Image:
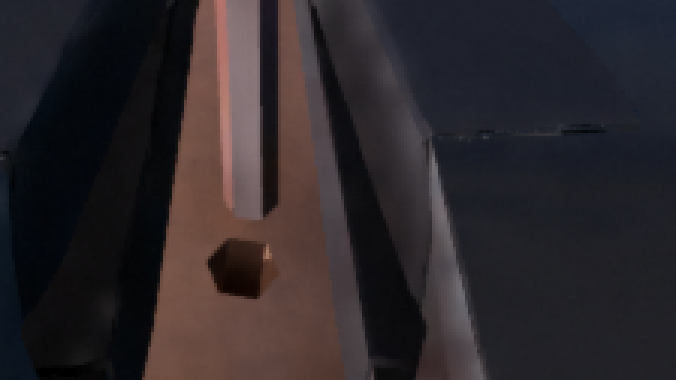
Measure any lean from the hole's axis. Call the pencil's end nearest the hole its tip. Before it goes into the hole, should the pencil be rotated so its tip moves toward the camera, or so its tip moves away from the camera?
It should be rotated so its tip moves away from the camera.

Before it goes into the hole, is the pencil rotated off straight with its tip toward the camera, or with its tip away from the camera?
It's rotated with its tip toward the camera.

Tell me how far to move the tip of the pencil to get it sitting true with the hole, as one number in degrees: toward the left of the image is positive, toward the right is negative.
5.3°

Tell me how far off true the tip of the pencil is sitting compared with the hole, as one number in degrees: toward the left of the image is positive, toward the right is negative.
-5.3°
